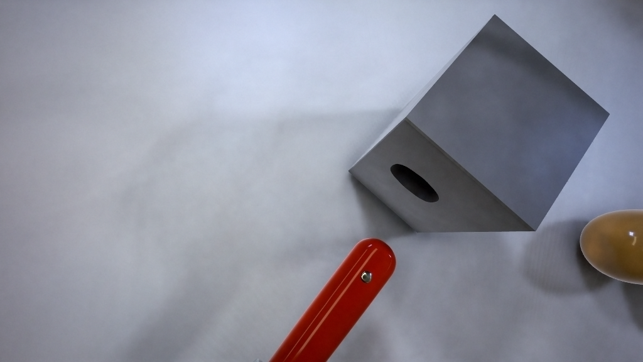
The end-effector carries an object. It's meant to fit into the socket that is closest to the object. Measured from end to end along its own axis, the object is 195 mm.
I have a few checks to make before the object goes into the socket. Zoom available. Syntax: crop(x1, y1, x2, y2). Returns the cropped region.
crop(270, 72, 560, 362)
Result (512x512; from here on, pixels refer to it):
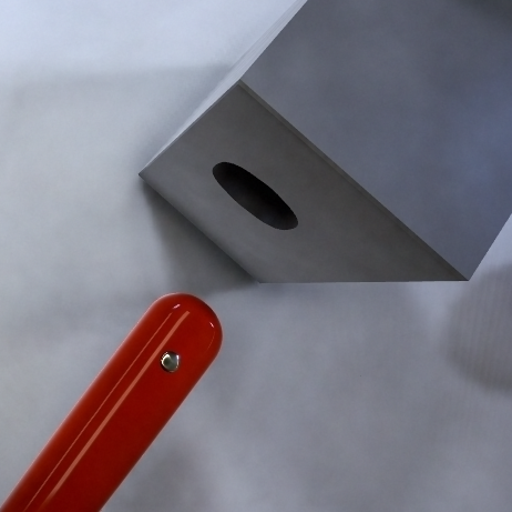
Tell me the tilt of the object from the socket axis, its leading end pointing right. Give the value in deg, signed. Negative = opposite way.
-0.5
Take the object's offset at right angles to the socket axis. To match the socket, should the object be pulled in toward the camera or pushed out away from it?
Pulled in
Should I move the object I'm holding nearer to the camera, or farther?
I should move it nearer.
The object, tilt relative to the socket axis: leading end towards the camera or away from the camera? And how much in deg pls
Towards, 0.5°
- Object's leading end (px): [204, 302]
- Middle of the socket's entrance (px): [253, 196]
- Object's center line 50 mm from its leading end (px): [70, 478]
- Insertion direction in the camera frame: [0.65, -0.73, 0.22]
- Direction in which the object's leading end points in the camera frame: [0.64, -0.73, 0.22]
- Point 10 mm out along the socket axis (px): [230, 225]
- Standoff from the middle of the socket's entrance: 29 mm
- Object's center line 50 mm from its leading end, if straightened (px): [69, 477]
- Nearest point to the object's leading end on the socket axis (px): [184, 283]
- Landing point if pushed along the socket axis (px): [271, 216]
